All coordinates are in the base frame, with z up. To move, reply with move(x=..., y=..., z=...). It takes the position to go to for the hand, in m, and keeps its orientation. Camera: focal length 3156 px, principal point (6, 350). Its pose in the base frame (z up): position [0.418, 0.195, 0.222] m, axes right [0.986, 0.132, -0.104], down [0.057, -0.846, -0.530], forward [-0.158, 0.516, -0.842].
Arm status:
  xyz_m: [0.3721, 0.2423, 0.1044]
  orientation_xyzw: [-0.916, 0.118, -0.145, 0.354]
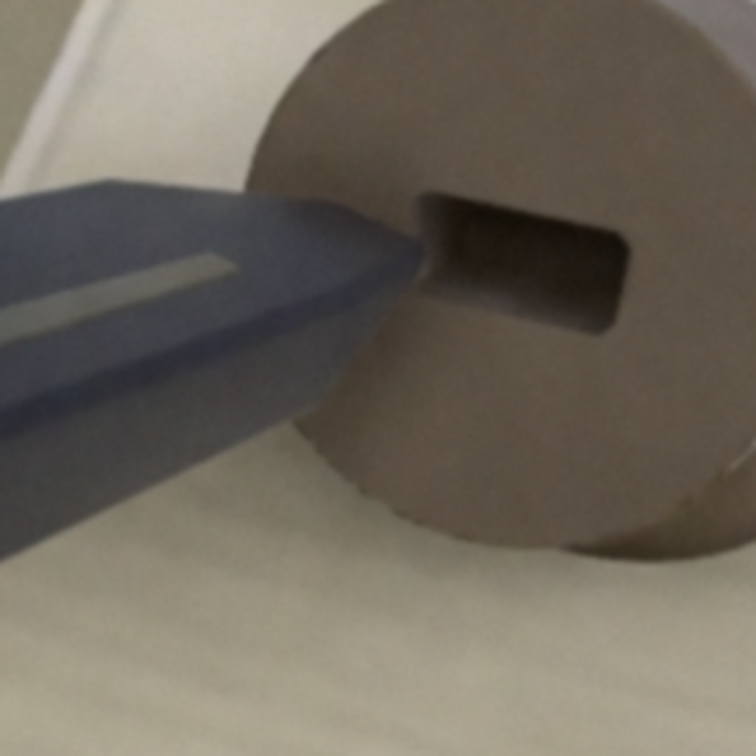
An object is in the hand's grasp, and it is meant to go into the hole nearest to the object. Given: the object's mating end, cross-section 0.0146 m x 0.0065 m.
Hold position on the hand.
move(x=0.3721, y=0.2423, z=0.1044)
